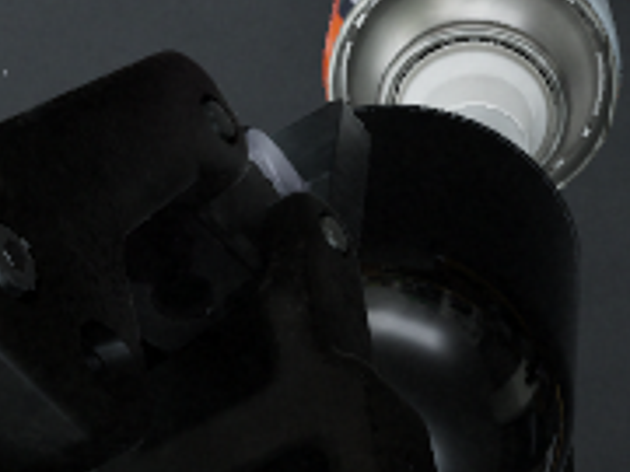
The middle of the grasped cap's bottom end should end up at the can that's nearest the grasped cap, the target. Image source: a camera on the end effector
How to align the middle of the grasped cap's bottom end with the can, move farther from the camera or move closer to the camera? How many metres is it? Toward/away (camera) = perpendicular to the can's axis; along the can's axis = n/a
closer, 0.0080 m

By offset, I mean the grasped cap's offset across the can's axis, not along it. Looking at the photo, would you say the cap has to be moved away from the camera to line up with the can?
No

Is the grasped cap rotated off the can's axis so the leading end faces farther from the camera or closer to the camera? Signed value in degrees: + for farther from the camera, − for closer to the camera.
2

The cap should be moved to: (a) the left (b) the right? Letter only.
b

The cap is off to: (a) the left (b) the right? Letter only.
a

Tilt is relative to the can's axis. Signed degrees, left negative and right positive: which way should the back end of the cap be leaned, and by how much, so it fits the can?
+5°

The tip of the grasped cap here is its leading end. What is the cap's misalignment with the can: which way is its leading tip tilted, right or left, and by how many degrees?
Right, 5 degrees
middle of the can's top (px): [475, 153]
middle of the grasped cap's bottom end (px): [401, 267]
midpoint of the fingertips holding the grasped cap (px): [399, 301]
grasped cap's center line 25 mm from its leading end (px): [380, 363]
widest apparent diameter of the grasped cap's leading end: 358 px
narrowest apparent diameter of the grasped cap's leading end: 307 px
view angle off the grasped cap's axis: 31°
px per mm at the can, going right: 6.4
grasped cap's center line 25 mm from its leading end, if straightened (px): [395, 369]
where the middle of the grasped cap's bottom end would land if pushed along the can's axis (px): [406, 196]
